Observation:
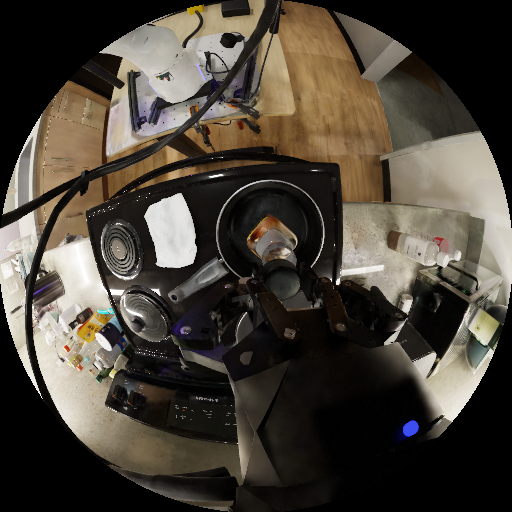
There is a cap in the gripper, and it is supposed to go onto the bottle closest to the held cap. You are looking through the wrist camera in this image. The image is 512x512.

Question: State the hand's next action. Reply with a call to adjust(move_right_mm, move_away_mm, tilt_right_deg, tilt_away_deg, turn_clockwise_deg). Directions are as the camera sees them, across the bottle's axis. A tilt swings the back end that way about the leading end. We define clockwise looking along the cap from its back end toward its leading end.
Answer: adjust(4.5, -11.6, 0, -5, 0)

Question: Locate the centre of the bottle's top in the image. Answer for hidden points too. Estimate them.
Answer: [280, 262]

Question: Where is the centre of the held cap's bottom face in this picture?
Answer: [279, 275]

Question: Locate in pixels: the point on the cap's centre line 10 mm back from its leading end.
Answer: [280, 280]

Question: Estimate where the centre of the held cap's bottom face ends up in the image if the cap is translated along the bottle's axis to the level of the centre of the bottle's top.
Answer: [278, 273]
